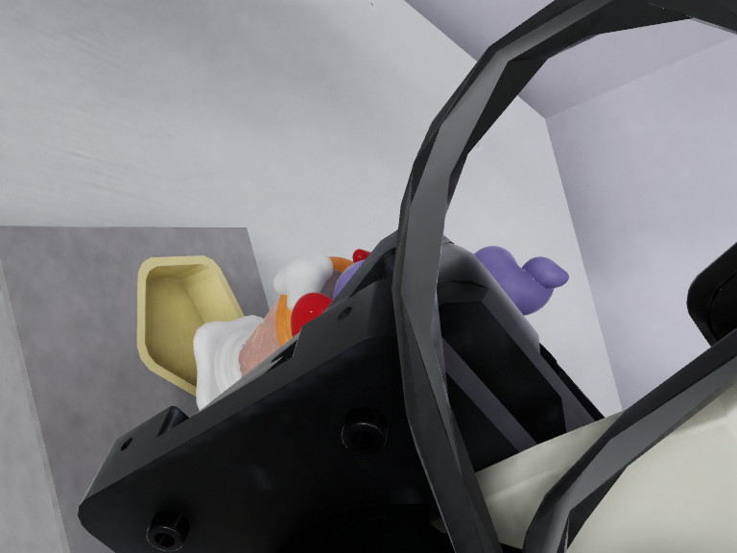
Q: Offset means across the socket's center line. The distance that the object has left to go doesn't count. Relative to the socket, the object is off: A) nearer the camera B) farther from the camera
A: B
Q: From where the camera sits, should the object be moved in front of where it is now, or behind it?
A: in front
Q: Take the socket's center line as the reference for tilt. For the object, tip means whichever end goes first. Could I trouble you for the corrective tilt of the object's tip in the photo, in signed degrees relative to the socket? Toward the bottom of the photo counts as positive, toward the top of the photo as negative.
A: -5°
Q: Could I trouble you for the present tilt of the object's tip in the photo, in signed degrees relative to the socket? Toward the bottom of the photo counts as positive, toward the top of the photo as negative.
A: +5°
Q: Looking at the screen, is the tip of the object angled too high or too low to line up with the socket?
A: Too low
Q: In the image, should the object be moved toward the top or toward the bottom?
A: Top
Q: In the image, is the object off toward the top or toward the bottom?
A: Bottom
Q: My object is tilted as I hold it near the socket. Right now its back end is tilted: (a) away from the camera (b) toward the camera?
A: b
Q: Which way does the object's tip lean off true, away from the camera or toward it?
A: Away
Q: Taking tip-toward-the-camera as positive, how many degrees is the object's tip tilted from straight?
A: -4 degrees
